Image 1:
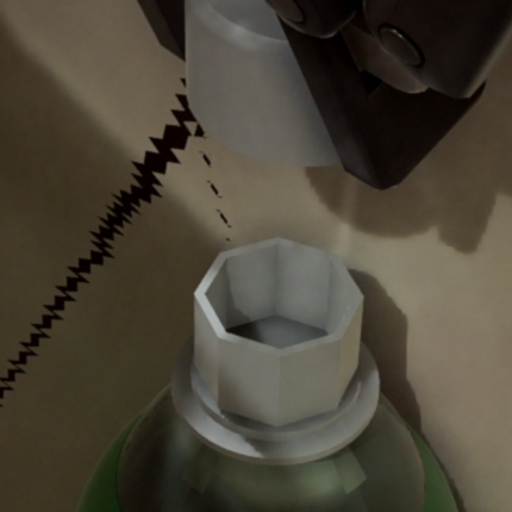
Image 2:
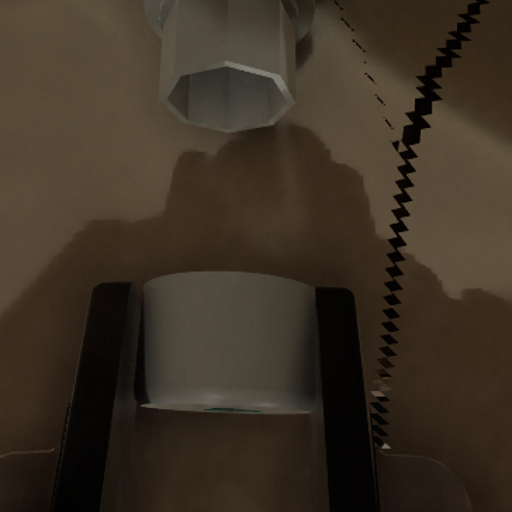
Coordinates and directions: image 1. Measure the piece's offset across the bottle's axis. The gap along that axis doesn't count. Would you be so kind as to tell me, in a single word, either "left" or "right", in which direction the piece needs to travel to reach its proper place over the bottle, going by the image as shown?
left

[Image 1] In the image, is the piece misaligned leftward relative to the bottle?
No

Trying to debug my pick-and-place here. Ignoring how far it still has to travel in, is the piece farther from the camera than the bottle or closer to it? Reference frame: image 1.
Farther

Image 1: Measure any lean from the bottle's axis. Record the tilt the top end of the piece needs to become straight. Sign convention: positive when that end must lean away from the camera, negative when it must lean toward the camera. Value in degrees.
1.5°

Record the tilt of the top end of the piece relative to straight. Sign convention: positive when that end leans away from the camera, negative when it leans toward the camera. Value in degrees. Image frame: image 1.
-1.5°

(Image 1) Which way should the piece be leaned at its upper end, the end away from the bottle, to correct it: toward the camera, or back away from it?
Back away from it
